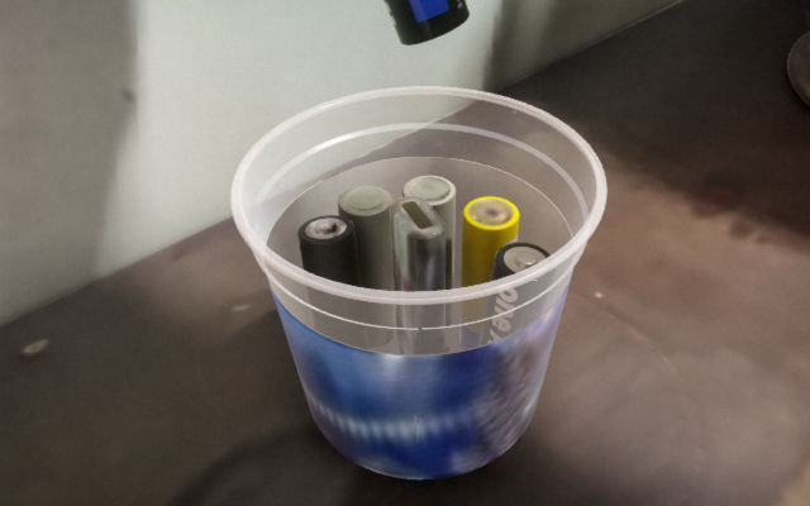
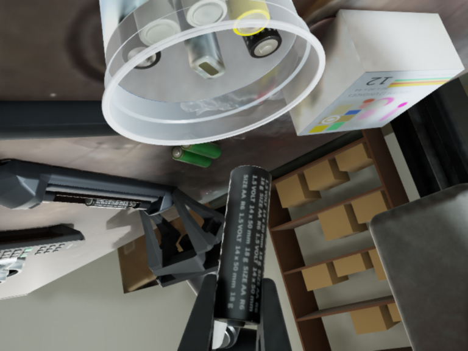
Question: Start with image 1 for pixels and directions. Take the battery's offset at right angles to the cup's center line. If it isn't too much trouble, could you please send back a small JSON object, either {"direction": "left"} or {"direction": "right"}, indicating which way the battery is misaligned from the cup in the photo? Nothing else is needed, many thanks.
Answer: {"direction": "right"}
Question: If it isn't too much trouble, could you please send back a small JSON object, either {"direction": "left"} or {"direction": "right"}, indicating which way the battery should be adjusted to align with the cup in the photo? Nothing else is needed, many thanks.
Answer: {"direction": "left"}
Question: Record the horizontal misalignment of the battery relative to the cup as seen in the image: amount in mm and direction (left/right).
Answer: 4 mm right
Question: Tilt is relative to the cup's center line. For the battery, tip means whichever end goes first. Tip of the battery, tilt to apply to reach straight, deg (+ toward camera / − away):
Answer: -10°
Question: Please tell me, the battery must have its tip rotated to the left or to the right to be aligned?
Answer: To the left.
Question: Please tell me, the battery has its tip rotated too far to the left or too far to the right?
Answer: Too far to the right.
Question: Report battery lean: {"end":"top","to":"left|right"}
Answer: {"end":"top","to":"left"}
